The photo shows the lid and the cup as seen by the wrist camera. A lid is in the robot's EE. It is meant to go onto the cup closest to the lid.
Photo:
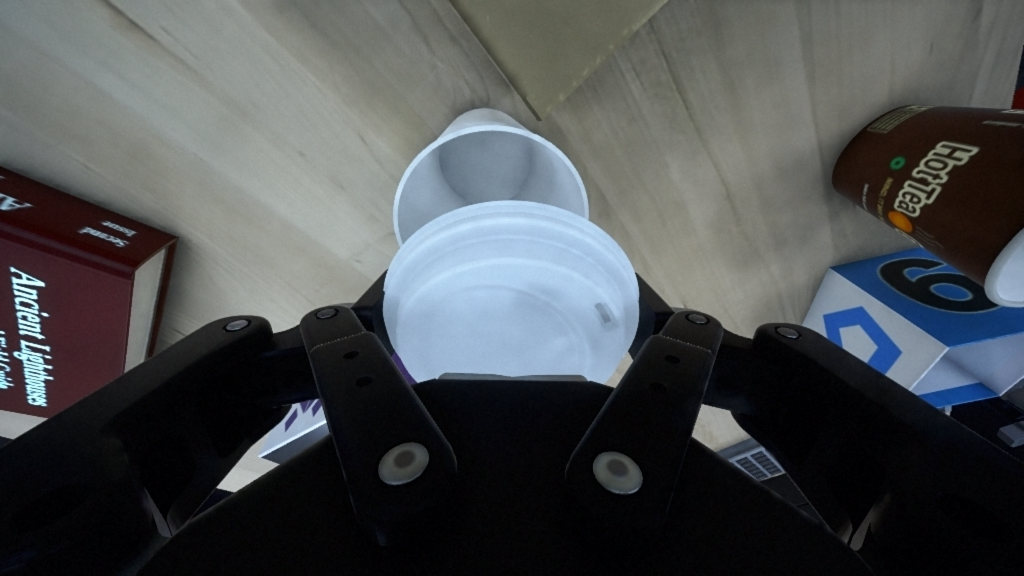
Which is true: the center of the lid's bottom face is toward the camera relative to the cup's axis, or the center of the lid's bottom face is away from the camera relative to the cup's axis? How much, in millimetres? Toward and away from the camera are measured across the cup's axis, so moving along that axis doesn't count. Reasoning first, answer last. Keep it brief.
Leading end at [511, 319], cup at [493, 229]
Gap along the axis ≈ 37.6 mm
Pushed straight on, it lands at [502, 258]
Its miss has a component of 29.2 px away from the camera
Scale that way ≈ 2.12 px/mm
Offset = 29.2 / 2.12 = 13.8 mm
Answer: 13.8 mm away

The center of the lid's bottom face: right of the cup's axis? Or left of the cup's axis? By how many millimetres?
2.4 mm right

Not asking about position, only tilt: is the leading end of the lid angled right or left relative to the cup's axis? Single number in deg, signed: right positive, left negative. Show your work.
Leading end at [511, 319]
10 mm back along its center line: [510, 341]
If it were straight, that would be at [513, 341]
The difference has a component of 3.2 px left
At about 3.23 px/mm, that's 3.2 / 3.23 = 1.0 mm
Its tail end leans asin(1.0 / 10) = 6° that way, so its leading end points right
Answer: 6

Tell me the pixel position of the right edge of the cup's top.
[589, 218]

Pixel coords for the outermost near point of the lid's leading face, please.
[498, 200]

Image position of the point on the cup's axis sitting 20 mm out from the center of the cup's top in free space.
[496, 256]

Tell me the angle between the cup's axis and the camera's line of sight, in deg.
28

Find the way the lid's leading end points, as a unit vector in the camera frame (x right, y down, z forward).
[0.01, -0.61, 0.79]
